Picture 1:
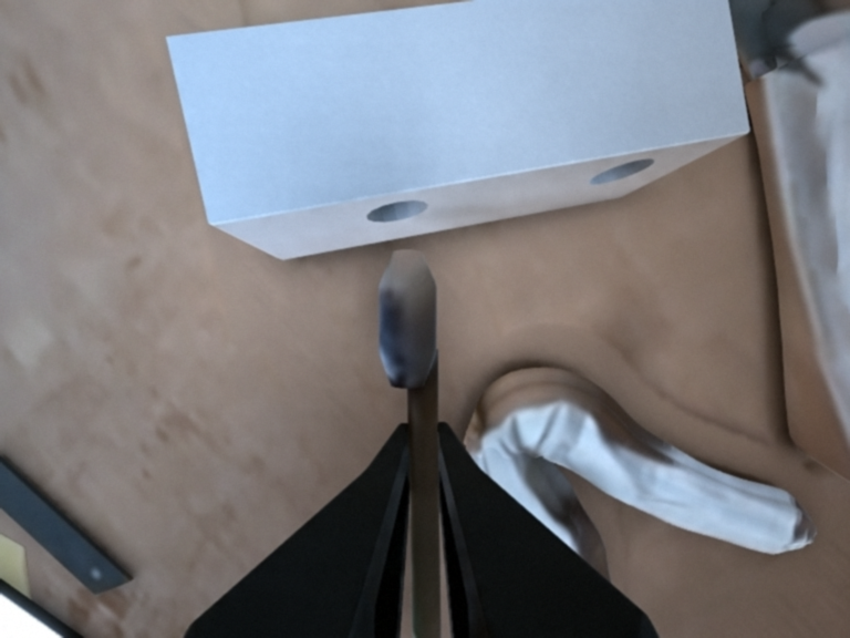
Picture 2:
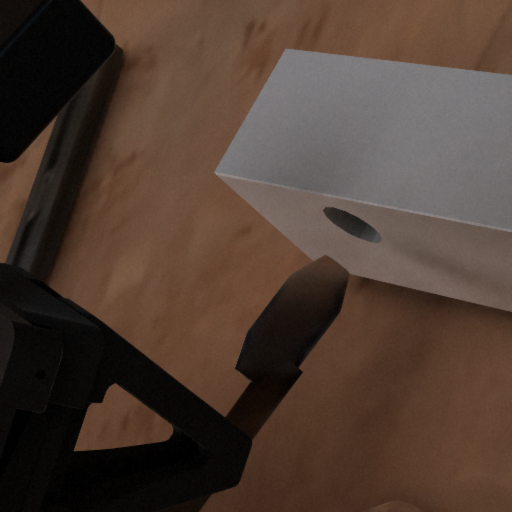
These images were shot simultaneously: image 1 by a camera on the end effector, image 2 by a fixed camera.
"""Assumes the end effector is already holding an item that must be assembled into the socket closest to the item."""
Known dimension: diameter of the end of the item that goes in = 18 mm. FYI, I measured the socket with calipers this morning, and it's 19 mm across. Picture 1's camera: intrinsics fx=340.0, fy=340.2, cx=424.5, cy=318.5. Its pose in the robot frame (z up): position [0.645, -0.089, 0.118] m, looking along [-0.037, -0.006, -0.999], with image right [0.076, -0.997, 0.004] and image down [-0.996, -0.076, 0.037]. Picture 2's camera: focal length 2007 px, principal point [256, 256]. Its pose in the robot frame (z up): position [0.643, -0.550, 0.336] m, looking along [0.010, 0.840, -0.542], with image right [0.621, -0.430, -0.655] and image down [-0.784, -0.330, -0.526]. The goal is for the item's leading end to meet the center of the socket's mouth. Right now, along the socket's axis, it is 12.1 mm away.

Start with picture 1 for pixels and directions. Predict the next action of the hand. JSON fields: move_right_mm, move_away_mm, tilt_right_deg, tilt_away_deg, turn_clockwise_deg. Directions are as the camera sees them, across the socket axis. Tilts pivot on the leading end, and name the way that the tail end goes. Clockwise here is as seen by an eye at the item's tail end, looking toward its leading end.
{"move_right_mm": -0.5, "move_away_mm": -1.5, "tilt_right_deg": 11, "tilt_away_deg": 1, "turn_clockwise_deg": 0}

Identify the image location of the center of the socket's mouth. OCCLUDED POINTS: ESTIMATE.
[397, 212]

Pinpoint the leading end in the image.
[407, 252]

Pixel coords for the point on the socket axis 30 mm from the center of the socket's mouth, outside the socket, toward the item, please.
[417, 309]

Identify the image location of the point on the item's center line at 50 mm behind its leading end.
[409, 412]

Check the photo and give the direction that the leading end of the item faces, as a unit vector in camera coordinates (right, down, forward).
[-0.01, -1.00, -0.02]

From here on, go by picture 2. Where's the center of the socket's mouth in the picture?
[352, 225]

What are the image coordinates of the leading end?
[337, 264]

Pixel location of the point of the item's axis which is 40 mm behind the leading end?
[253, 377]

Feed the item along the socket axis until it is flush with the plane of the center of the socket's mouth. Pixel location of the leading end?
[357, 228]

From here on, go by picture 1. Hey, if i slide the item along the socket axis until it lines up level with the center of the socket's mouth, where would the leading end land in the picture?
[399, 213]
